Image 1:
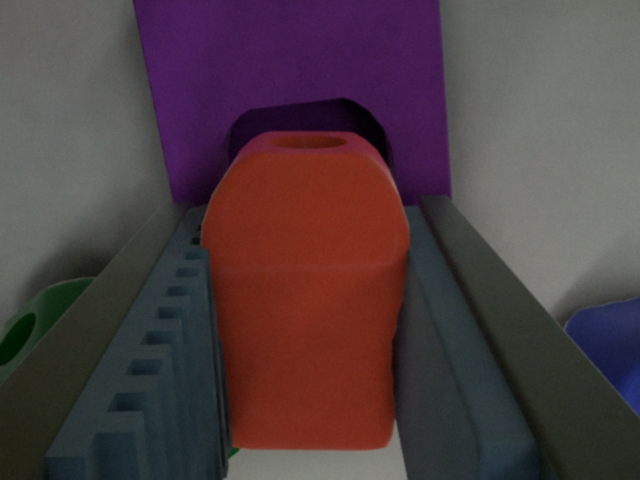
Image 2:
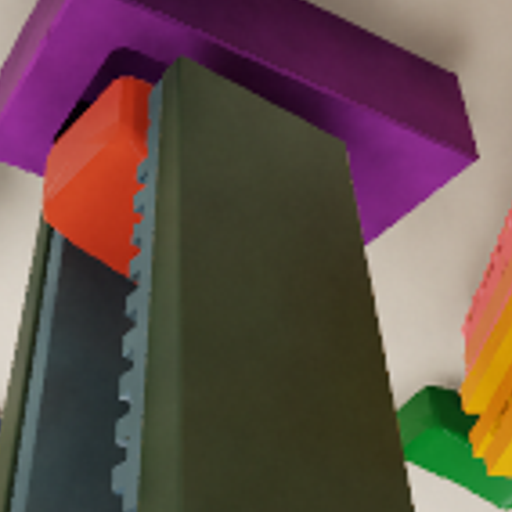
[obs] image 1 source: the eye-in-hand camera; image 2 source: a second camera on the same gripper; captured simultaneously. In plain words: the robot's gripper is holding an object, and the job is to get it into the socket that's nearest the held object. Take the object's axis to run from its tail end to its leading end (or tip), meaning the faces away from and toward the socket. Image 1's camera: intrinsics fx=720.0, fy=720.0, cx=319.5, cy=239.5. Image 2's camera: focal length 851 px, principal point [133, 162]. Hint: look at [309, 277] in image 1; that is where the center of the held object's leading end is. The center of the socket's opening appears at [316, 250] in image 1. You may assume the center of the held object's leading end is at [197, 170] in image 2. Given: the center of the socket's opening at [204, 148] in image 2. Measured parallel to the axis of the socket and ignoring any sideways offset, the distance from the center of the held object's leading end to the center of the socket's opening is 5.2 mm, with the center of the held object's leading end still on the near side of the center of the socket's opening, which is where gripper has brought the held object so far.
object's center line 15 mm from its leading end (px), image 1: [305, 331]
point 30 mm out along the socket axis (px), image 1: [314, 373]
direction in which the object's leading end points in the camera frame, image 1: [0.01, -0.30, 0.95]
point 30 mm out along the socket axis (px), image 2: [200, 350]
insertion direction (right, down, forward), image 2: [0.07, -0.75, 0.66]
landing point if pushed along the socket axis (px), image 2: [198, 140]
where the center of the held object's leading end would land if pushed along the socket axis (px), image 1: [309, 261]

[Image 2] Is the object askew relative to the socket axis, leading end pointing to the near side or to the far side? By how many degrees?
near side, 1°

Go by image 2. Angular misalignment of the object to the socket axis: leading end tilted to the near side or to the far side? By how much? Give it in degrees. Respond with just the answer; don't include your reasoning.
near side, 1°

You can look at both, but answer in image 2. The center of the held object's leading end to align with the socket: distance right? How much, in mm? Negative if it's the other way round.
+0.8

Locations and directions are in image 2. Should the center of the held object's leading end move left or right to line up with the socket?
right

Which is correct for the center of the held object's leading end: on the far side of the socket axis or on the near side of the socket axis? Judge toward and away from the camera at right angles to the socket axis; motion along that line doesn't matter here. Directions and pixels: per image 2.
near side

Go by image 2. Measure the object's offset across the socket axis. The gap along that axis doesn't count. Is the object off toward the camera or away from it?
toward

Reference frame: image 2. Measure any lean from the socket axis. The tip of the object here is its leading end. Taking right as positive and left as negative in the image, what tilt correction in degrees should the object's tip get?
2°

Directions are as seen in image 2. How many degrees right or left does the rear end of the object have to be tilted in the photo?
2° left.

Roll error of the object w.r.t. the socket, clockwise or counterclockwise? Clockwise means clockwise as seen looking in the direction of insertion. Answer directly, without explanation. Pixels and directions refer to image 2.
clockwise

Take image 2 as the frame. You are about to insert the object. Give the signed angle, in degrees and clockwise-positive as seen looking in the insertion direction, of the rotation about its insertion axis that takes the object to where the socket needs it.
-7°
